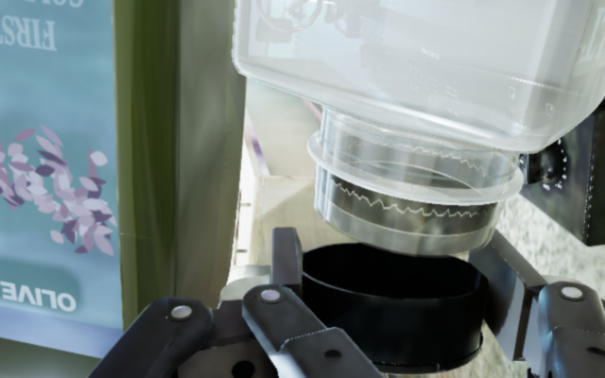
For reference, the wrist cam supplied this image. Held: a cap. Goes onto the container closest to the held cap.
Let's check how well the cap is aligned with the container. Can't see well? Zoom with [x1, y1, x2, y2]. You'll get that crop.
[230, 48, 560, 378]
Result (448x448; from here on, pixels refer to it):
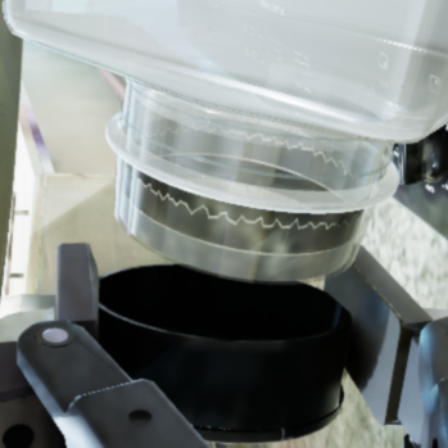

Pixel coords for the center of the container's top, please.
(232, 224)

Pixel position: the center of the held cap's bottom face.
(216, 296)

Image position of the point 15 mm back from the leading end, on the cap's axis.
(210, 364)

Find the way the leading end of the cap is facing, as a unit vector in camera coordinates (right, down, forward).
[0.05, -0.99, -0.16]

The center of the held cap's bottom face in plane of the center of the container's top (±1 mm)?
no

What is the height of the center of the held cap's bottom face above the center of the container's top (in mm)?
16.7 mm

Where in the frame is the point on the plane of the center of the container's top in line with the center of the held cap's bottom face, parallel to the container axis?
(229, 225)

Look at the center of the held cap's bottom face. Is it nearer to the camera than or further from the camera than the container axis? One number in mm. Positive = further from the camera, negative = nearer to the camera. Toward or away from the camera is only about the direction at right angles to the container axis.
-0.6

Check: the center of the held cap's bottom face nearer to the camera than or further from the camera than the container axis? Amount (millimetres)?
nearer, 0.6 mm

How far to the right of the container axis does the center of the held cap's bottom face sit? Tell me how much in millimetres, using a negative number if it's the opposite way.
-0.6

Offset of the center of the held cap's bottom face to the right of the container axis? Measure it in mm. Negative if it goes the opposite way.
-0.6

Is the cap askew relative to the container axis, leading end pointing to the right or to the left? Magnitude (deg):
left, 6°

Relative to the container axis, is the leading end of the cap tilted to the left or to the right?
left

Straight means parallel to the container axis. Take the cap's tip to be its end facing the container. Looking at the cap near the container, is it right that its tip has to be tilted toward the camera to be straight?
Yes
